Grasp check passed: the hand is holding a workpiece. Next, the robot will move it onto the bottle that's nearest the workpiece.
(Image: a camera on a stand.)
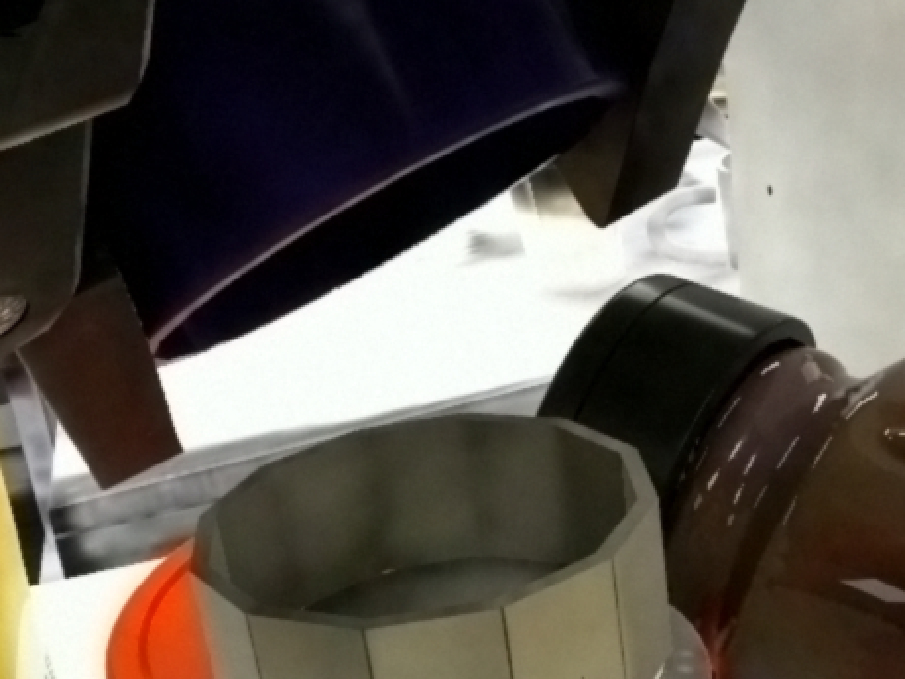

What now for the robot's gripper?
Tilt the workpiece's back end 19° right and 23° closer to the camera, pivoting on its bottom. Move the workpiece 3 mm closer to the camera. Then push it straight on.

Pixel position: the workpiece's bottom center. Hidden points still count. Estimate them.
(383, 237)

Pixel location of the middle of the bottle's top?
(420, 506)

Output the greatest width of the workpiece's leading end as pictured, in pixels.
576 px

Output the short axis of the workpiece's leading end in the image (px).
74 px

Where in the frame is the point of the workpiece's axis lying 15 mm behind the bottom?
(282, 50)

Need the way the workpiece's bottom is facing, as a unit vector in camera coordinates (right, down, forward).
[0.48, 0.88, 0.04]

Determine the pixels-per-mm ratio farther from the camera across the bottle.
5.7

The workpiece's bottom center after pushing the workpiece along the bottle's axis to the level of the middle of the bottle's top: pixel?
(424, 485)
